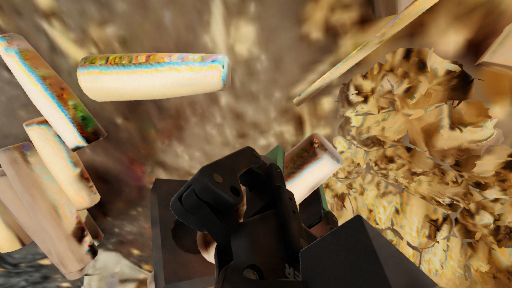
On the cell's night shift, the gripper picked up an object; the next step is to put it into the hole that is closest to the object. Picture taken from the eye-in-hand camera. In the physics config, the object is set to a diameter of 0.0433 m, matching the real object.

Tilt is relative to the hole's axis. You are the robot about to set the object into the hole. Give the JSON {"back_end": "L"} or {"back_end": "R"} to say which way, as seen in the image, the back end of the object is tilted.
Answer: {"back_end": "R"}
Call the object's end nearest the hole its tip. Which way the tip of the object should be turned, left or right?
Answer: It should be turned to the right.
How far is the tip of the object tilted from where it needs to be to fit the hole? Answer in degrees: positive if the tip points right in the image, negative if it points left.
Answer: -11°
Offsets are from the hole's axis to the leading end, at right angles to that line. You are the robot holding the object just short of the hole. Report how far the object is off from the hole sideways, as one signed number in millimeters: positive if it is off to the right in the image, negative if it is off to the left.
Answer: +24 mm
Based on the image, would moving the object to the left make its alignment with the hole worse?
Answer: No
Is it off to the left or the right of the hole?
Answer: right
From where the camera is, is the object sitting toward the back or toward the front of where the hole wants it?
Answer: front
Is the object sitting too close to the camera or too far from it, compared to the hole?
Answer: Too close
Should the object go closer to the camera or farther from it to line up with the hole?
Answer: Farther
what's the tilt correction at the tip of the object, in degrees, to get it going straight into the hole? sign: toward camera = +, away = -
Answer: -7°
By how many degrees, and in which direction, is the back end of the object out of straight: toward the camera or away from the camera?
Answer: 7°, away from the camera
